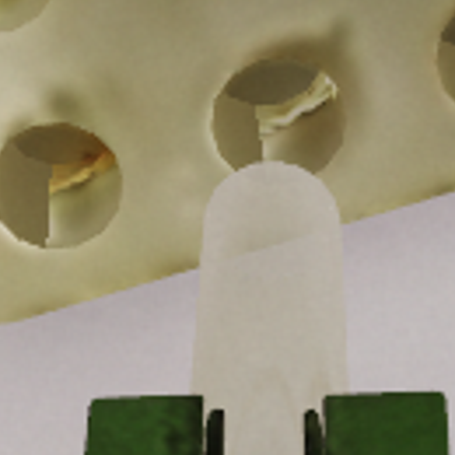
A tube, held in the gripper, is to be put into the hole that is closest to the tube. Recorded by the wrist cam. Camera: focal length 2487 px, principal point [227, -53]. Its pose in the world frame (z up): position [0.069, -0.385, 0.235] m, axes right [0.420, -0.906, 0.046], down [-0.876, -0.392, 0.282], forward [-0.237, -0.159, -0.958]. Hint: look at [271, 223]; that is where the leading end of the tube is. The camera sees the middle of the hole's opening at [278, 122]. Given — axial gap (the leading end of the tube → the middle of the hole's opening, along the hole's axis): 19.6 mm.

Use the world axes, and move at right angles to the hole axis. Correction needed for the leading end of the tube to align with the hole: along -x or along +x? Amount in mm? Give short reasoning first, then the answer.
Move right ≈ 2.1 mm, along [0.57, -0.82, 0.00]
Move to the far side ≈ -1.2 mm, along [-0.82, -0.57, 0.00]
x: 2.1 × 0.57 + -1.2 × -0.82 = 2.2 mm
Answer: 2.2 mm +x
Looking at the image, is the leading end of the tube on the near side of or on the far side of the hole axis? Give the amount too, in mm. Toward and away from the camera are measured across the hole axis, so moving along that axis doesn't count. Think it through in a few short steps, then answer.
Leading end at [271, 223], hole at [278, 122]
Gap along the axis ≈ 19.6 mm
Pushed straight in, it lands at [258, 138]
Its miss has a component of 12.9 px to the far side
Scale that way ≈ 10.38 px/mm
Offset = 12.9 / 10.38 = 1.2 mm
Answer: 1.2 mm to the far side
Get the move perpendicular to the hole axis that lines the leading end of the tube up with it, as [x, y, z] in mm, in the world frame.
[2.2, -1.0, 0.0]
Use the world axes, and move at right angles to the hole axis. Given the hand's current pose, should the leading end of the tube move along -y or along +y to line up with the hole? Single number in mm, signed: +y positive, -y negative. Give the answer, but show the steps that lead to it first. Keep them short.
Move right ≈ 2.1 mm, along [0.57, -0.82, 0.00]
Move to the far side ≈ -1.2 mm, along [-0.82, -0.57, 0.00]
y: 2.1 × -0.82 + -1.2 × -0.57 = -1.0 mm
Answer: -1.0
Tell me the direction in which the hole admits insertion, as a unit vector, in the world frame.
[0.00, 0.00, -1.00]
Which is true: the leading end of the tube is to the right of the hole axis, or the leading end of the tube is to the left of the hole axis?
Left
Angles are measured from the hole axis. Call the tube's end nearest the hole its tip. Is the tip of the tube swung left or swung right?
It's swung right.
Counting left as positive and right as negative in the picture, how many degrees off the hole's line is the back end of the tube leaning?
4°
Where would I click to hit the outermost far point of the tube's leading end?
[282, 285]
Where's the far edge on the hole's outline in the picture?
[289, 185]
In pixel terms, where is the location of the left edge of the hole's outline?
[211, 133]
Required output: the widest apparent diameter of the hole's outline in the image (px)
136
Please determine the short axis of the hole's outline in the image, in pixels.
127
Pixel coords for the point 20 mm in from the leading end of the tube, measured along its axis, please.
[270, 330]
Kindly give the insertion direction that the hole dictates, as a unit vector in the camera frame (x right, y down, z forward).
[-0.05, -0.28, 0.96]
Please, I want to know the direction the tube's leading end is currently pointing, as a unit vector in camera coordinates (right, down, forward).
[0.02, -0.30, 0.95]
